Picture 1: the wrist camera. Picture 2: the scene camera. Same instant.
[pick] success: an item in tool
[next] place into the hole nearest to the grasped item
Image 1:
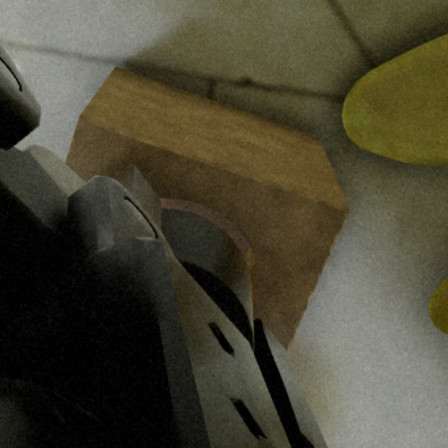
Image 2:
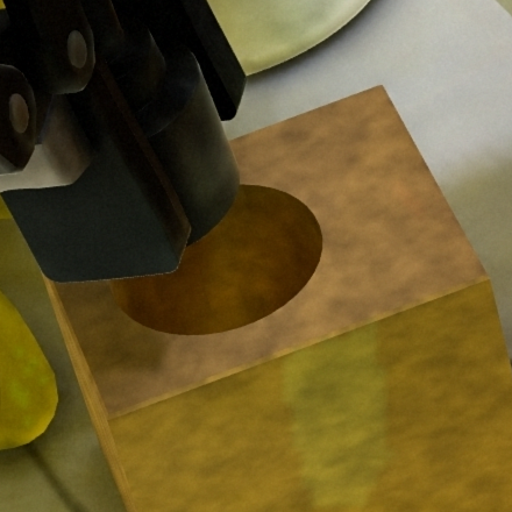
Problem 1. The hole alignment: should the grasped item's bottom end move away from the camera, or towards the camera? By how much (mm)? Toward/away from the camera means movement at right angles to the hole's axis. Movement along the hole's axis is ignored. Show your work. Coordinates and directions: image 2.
Image 2: leading end at (151, 198), hole at (215, 258)
Image 1: leading end at (166, 287), hole at (169, 282)
Let g be the gap along the axis, d the offset away from image 2's camera, and s the offset to the right in image 2
s ≈ -6.3 mm
In image 2 it looks 10.9 mm out along the axis: 0.76 g + 0.65 d = 10.9
In image 1 it looks -0.3 mm across the axis (right is positive): 0.96 d - 0.28 s = -0.3
Solving: g = 16.2 mm, d = -2.2 mm
Answer: Away, 2.2 mm
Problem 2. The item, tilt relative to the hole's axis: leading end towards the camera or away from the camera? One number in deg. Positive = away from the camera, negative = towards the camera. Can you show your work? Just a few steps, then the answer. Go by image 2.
Leading end at (151, 198)
10 mm back along its center line: (131, 149)
If it were straight, that would be at (135, 146)
The difference has a component of 1.0 px towards the camera
At about 4.4 px/mm, that's 1.0 / 4.4 = 0.2 mm
Its back end leans asin(0.2 / 10) = 1° that way, so its leading end points away from the camera
Answer: 1
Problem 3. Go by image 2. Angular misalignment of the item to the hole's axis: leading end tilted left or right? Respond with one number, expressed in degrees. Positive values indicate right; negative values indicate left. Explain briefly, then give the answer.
Leading end at (151, 198)
10 mm back along its center line: (131, 149)
If it were straight, that would be at (135, 146)
The difference has a component of 4.8 px left
At about 7.02 px/mm, that's 4.8 / 7.02 = 0.7 mm
Its back end leans asin(0.7 / 10) = 4° that way, so its leading end points right
Answer: 4
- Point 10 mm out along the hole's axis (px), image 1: (165, 307)
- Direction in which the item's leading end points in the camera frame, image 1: [0.05, -0.23, 0.97]
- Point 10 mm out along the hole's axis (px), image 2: (200, 208)
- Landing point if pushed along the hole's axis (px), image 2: (177, 279)
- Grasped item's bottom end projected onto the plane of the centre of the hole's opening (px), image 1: (172, 248)
